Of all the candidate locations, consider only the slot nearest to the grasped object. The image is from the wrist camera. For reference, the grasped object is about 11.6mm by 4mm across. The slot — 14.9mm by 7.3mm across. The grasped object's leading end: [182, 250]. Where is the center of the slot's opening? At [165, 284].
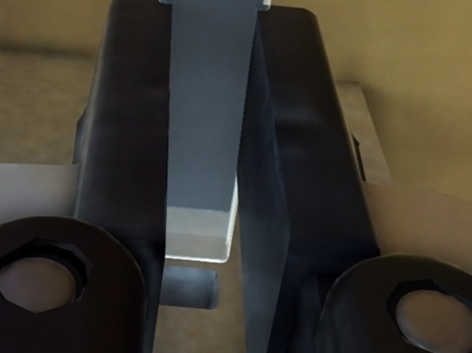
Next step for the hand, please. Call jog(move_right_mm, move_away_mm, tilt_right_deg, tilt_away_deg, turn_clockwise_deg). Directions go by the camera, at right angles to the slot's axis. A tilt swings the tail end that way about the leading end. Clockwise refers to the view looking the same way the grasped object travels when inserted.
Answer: jog(-1.6, 4.0, 1, -1, -1)
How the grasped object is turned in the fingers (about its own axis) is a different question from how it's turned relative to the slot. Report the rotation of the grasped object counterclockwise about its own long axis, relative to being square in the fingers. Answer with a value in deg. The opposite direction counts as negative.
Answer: -1
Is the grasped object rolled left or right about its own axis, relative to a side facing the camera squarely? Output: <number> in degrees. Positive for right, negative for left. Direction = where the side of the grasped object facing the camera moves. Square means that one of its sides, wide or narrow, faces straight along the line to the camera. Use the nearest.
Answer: 4
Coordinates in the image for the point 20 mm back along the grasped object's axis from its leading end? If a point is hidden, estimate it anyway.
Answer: [198, 122]
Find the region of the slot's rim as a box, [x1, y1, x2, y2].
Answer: [110, 260, 219, 310]
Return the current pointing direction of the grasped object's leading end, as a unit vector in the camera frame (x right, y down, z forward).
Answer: [-0.08, 0.87, 0.48]
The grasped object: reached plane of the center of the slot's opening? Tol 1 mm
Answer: no
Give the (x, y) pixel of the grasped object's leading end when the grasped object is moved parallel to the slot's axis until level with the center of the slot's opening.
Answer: [174, 309]
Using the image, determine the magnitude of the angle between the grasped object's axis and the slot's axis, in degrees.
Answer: 1
